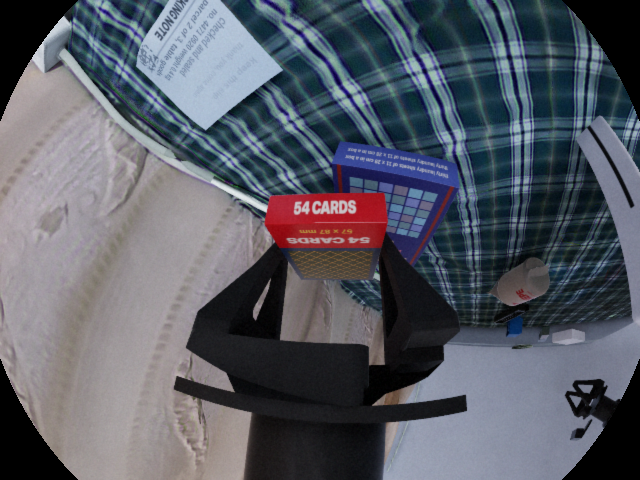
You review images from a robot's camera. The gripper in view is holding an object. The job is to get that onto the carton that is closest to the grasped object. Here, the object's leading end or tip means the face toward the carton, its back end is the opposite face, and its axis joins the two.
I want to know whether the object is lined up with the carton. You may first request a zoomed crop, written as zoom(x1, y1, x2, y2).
zoom(210, 20, 590, 400)
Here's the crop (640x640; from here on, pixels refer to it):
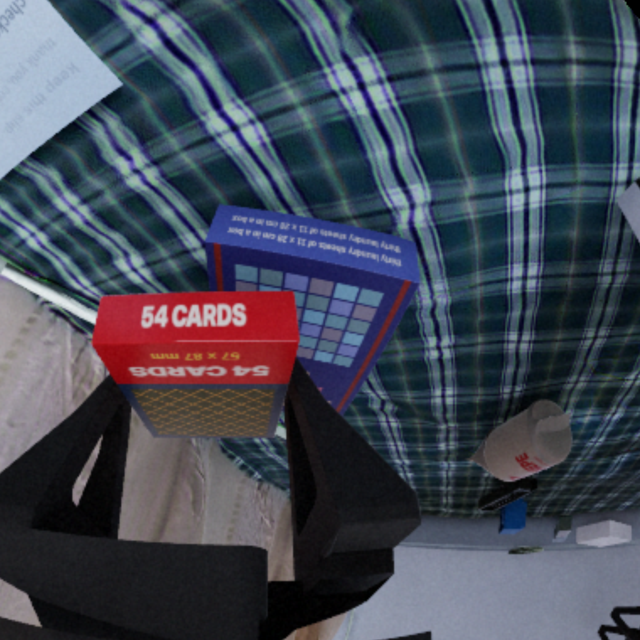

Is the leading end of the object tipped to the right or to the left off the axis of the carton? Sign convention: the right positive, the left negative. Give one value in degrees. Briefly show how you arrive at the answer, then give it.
Leading end at (206, 361)
10 mm back along its center line: (206, 384)
If it were straight, that would be at (199, 383)
The difference has a component of 6.2 px to the right
At about 2.61 px/mm, that's 6.2 / 2.61 = 2.4 mm
Its back end leans asin(2.4 / 10) = 14° that way, so its leading end points to the left
Answer: -14

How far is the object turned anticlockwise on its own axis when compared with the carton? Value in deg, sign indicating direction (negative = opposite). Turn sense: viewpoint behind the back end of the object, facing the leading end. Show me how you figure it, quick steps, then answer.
Across its leading end, its midline runs from (133, 362) to (282, 361)
Matched to the carton, that would run from (133, 362) to (282, 361)
So it's rolled about 0°
Answer: 0

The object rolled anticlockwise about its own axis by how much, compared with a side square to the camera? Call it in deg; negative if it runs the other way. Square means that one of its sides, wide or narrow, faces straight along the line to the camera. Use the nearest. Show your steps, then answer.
Across its leading end, its midline runs from (133, 362) to (282, 361)
Square to the camera, that would run from (132, 359) to (281, 364)
So it's rolled about 5° anticlockwise
Answer: 5
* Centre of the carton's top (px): (292, 358)
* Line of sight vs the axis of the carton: 59°
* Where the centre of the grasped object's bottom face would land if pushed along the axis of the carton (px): (214, 335)
